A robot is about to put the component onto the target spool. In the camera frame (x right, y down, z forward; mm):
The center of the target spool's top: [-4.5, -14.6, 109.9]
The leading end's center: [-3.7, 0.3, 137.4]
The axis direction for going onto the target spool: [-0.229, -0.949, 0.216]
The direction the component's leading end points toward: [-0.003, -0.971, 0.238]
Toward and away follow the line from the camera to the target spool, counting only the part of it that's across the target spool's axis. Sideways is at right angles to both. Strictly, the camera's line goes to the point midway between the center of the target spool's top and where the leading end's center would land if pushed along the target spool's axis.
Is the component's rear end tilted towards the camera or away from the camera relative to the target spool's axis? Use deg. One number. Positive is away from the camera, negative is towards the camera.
-1
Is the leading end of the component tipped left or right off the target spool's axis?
Right
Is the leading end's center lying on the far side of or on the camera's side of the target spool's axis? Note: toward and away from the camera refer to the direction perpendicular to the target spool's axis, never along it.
Far side
